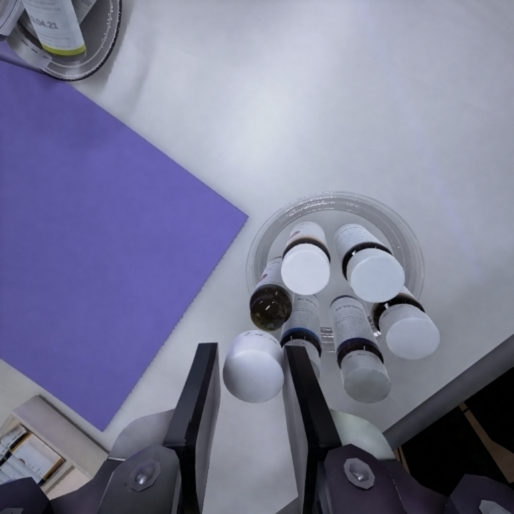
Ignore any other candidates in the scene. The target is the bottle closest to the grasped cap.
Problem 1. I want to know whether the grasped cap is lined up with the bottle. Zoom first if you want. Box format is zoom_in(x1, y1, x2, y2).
zoom_in(190, 300, 330, 440)
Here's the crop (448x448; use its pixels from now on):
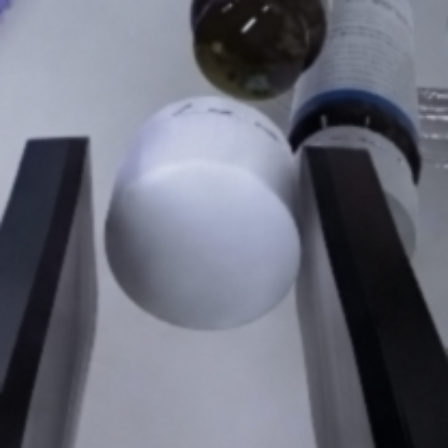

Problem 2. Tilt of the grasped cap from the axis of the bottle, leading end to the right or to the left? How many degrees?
left, 7 degrees

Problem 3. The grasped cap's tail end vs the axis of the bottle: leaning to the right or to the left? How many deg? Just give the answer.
right, 7 degrees

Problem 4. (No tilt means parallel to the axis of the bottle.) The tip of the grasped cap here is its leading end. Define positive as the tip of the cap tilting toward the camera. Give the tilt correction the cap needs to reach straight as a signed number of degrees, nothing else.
5

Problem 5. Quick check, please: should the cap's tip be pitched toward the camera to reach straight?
Yes

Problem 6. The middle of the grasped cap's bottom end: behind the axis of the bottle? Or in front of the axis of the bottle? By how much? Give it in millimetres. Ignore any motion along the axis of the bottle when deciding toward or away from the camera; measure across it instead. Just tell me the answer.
in front, 1.9 mm

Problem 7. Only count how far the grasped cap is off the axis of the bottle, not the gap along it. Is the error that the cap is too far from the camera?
No
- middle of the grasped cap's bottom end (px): (211,171)
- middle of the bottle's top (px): (248,51)
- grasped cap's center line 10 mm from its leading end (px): (204,228)
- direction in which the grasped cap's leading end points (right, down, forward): [0.07, -0.25, 0.97]
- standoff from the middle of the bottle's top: 31.4 mm
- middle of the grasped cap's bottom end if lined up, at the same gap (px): (206,182)
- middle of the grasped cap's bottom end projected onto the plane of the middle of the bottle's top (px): (251,42)
